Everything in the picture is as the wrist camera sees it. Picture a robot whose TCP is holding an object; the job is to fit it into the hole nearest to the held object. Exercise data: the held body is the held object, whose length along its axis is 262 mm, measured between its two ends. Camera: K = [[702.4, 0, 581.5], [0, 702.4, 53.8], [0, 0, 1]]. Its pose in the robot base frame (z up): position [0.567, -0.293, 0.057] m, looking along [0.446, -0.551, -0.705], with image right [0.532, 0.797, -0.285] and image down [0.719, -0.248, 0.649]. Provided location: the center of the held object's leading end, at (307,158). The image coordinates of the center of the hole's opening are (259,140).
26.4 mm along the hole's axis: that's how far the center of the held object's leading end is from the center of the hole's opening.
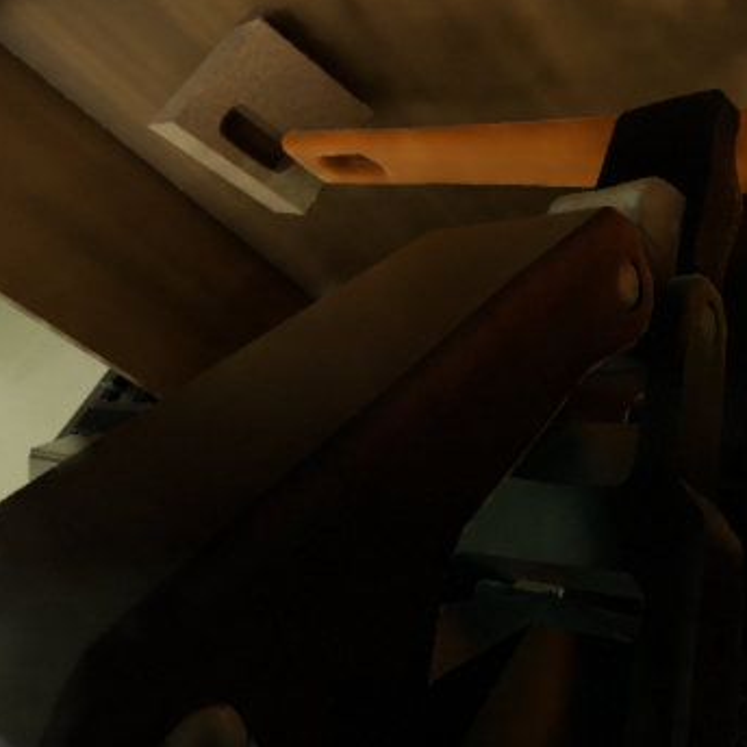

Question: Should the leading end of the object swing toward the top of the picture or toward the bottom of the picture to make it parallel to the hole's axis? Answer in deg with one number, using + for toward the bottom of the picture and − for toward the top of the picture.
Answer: 1
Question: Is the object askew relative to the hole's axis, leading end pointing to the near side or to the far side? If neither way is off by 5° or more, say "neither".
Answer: neither
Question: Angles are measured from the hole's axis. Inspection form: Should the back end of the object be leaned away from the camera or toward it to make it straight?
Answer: The back end should be leaned 4° toward the camera.
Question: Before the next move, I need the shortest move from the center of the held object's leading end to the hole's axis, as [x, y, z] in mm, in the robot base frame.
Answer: [-7.6, 0.4, -2.0]
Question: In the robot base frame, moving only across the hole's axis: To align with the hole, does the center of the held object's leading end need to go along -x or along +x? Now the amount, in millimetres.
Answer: 7.6 mm -x
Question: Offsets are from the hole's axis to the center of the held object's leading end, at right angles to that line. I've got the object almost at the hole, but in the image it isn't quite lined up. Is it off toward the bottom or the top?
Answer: bottom
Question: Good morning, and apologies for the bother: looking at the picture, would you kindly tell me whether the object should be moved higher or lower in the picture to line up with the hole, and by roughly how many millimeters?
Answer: Higher, by 6.7 mm
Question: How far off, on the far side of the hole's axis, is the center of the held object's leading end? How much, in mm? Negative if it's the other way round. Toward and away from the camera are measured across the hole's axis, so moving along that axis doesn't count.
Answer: 4.1
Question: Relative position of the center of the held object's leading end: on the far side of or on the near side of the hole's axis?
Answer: Far side
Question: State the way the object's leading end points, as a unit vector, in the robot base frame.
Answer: [-0.06, -0.98, -0.17]
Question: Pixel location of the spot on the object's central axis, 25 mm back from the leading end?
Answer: (351,158)
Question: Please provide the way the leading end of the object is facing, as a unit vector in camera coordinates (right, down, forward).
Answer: [-0.77, 0.09, 0.64]
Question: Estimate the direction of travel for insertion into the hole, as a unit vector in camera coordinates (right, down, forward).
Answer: [-0.72, 0.11, 0.68]
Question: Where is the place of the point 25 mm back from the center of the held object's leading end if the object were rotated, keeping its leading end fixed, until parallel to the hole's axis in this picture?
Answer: (347,157)
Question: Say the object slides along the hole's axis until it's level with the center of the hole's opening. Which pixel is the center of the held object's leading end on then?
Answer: (272,159)
